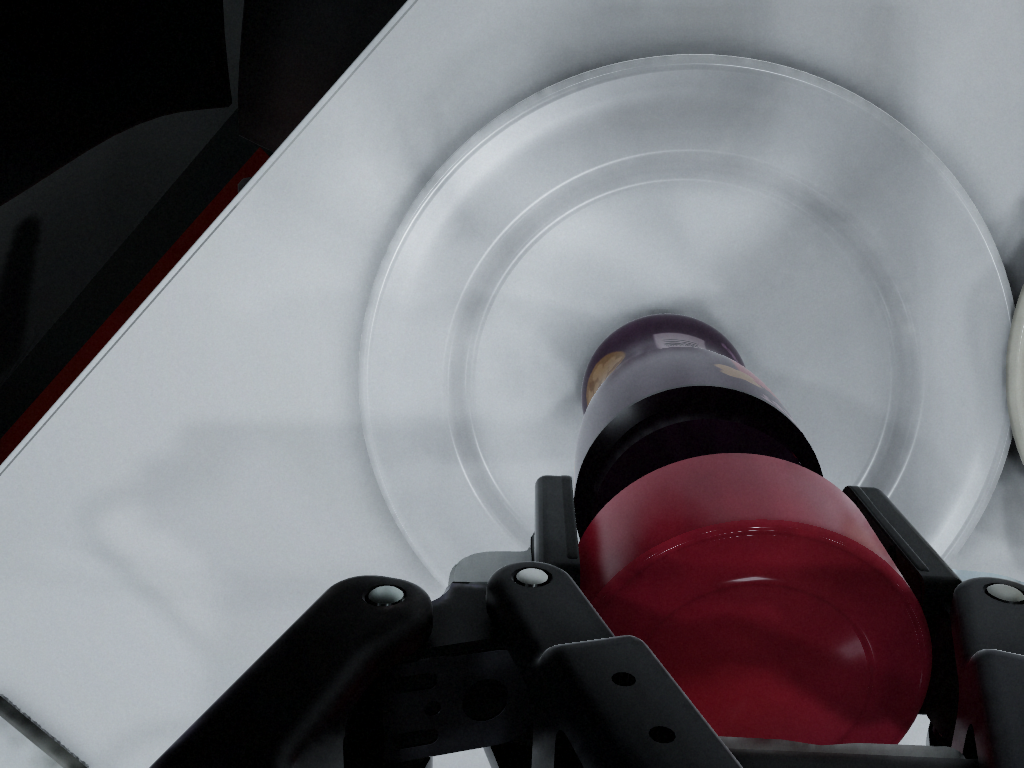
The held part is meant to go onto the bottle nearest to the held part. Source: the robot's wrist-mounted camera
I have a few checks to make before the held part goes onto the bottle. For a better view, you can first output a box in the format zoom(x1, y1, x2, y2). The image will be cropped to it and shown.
zoom(544, 288, 1024, 768)
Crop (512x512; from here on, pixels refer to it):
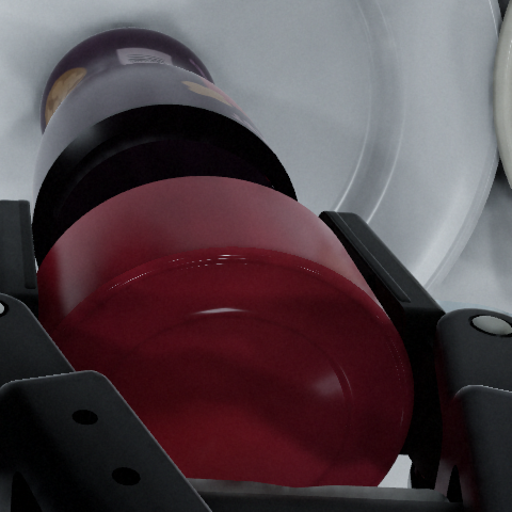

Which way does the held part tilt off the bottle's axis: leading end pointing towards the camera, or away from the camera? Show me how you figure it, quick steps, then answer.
If it were straight, the held part would be seen about 26° from end-on
It's seen about 35° from end-on
Its tail end leans 35 - 26 = 9° away from the camera, so its leading end points towards the camera
=> Towards

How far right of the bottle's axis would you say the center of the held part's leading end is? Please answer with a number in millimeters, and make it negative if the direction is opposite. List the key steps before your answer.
Leading end at [190, 324], bottle at [171, 256]
Gap along the axis ≈ 25.0 mm
Pushed straight on, it lands at [171, 260]
Its miss has a component of 1.7 px left
Scale that way ≈ 5.81 px/mm
Offset = 1.7 / 5.81 = 0.3 mm
=> -0.3

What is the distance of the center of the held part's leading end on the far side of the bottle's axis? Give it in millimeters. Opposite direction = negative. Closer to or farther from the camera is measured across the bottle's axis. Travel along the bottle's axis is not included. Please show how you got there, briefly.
Leading end at [190, 324], bottle at [171, 256]
Gap along the axis ≈ 25.0 mm
Pushed straight on, it lands at [171, 260]
Its miss has a component of 4.5 px away from the camera
Scale that way ≈ 5.41 px/mm
Offset = 4.5 / 5.41 = 0.8 mm
=> 0.8
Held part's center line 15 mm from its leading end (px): [209, 387]
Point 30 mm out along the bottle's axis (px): [195, 334]
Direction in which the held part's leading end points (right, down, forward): [0.04, -0.37, 0.93]
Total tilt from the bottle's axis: 9°
